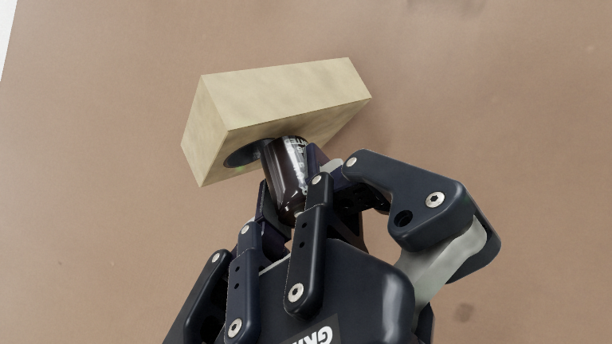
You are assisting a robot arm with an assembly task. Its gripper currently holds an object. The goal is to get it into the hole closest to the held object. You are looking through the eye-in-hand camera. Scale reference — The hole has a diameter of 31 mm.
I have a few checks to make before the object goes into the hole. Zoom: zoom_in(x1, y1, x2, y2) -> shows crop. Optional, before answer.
zoom_in(190, 80, 360, 250)
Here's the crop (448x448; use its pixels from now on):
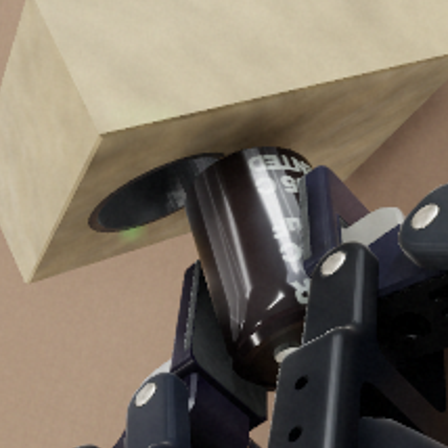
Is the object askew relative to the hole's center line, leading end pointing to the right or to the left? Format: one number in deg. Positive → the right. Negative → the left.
7
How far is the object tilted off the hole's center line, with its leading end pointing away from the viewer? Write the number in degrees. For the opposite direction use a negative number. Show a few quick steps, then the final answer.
If it were straight, the object would be seen about 74° from end-on
It's seen about 52° from end-on
Its rear end leans 74 - 52 = 22° toward the viewer, so its leading end points away from the viewer
=> 22
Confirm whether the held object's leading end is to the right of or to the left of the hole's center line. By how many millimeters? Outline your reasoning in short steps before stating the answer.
Leading end at (249, 190), hole at (161, 194)
Gap along the axis ≈ 8.5 mm
Pushed straight in, it lands at (233, 158)
Its miss has a component of 79.5 px to the right
Scale that way ≈ 4.42 px/mm
Offset = 79.5 / 4.42 = 18.0 mm
=> 18.0 mm right
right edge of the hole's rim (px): (223, 164)
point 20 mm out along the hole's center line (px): (199, 271)
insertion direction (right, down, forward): [-0.45, -0.87, 0.19]
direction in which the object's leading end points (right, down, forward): [-0.30, -0.77, 0.56]
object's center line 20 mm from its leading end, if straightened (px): (289, 268)
